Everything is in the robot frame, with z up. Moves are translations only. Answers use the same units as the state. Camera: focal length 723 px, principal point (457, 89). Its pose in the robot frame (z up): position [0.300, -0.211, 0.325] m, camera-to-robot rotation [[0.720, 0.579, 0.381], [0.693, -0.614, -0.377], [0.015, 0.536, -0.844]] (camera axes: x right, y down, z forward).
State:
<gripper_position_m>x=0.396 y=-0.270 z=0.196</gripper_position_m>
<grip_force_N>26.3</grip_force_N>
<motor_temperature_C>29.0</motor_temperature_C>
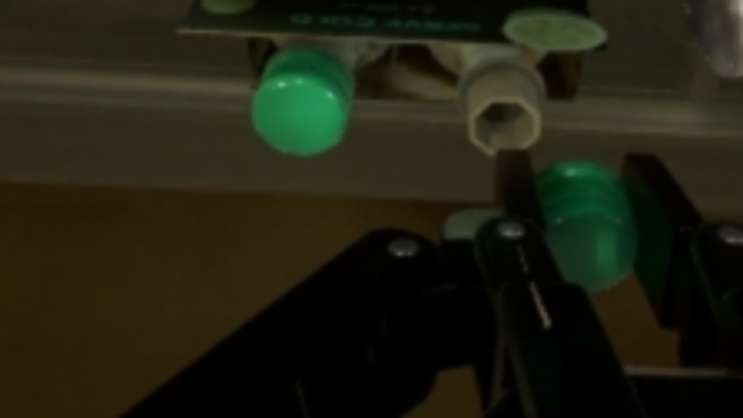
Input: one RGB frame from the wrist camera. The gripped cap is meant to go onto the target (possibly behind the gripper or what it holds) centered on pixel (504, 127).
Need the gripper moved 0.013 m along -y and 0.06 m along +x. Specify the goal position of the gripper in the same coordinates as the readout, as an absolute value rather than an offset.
x=0.456 y=-0.283 z=0.196
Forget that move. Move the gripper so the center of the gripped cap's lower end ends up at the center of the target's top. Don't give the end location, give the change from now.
x=-0.009 y=-0.010 z=-0.032
